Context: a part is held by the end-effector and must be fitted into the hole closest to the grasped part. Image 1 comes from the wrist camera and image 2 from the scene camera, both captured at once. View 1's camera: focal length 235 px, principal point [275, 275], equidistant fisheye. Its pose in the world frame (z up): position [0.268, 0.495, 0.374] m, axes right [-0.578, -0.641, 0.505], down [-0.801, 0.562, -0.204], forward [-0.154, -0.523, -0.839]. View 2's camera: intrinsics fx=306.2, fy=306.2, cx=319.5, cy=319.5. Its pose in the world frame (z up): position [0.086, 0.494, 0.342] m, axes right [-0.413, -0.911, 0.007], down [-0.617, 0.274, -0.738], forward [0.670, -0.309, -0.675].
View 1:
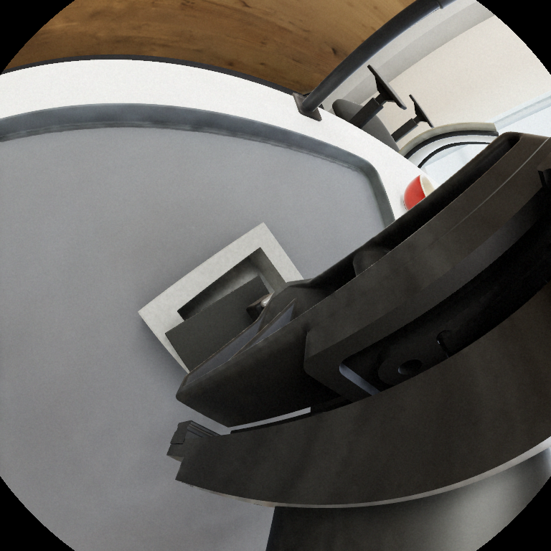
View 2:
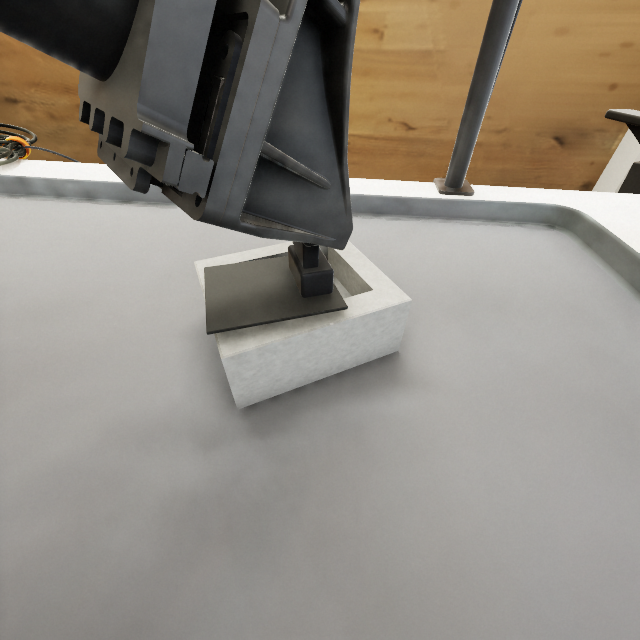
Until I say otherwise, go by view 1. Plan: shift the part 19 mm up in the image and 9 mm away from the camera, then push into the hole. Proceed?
No. Turn the part 8° counterclockwise, as seen from its rear end. Then make that move, and guide it straight in.
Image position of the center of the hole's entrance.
[250, 313]
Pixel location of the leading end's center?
[240, 343]
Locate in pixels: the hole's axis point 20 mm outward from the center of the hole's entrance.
[264, 311]
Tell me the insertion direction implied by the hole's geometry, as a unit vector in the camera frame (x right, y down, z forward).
[-0.51, 0.20, 0.84]
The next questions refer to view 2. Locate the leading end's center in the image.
[270, 288]
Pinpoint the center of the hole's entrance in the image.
[296, 276]
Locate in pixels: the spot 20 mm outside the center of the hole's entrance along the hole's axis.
[295, 247]
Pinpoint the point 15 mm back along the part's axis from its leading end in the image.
[268, 265]
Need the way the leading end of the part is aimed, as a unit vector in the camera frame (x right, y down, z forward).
[-0.02, 0.75, 0.66]
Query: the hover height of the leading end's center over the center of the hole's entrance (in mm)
3
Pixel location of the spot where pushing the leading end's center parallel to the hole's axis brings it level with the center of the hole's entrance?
[271, 292]
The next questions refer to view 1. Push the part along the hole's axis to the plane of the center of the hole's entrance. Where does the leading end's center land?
[238, 343]
